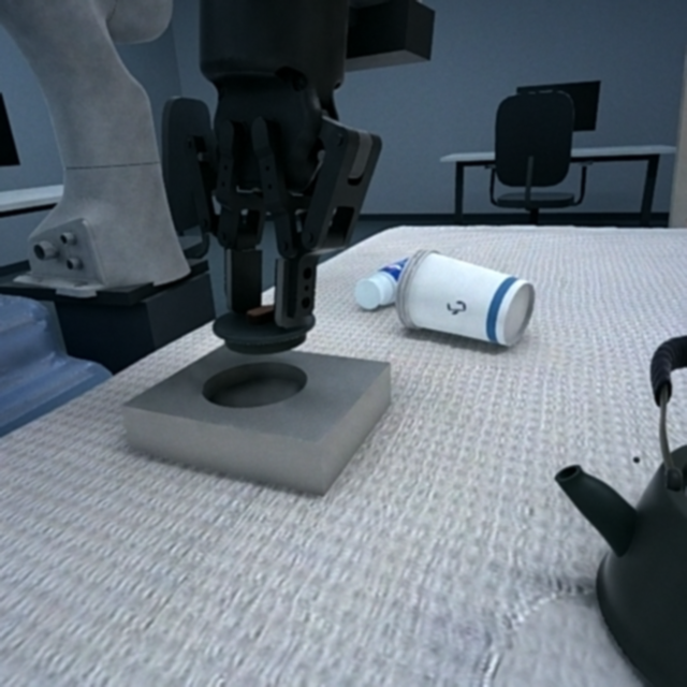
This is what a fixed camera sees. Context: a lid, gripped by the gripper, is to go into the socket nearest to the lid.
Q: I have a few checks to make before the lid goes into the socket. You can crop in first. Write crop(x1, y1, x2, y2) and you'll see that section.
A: crop(90, 230, 340, 480)
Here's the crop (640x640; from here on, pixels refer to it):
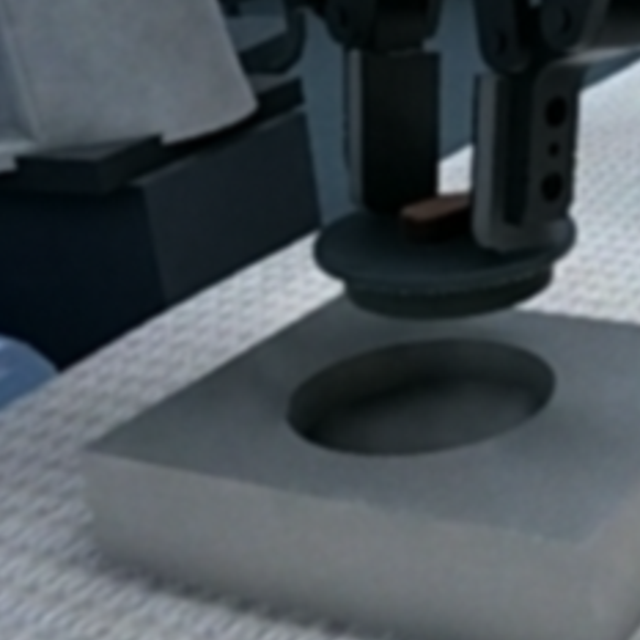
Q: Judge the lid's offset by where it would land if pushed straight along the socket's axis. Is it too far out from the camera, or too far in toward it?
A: Too far out from the camera, 7.7 mm.
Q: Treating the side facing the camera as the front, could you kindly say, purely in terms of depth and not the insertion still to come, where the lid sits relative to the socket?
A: Behind it
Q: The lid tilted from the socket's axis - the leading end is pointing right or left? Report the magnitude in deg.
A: left, 1 degree
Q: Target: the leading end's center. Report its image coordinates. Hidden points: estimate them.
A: [450, 281]
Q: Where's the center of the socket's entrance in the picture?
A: [422, 392]
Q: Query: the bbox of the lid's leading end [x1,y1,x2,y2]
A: [344, 246, 554, 321]
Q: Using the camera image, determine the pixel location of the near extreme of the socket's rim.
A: [427, 453]
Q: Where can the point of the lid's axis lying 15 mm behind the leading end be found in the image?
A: [444, 220]
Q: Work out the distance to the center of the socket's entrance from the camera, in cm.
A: 32.3 cm
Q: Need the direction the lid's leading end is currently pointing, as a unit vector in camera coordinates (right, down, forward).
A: [0.03, 0.93, 0.36]
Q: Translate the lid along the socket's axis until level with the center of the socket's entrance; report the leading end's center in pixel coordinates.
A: [460, 373]
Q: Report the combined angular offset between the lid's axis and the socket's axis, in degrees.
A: 1 degree
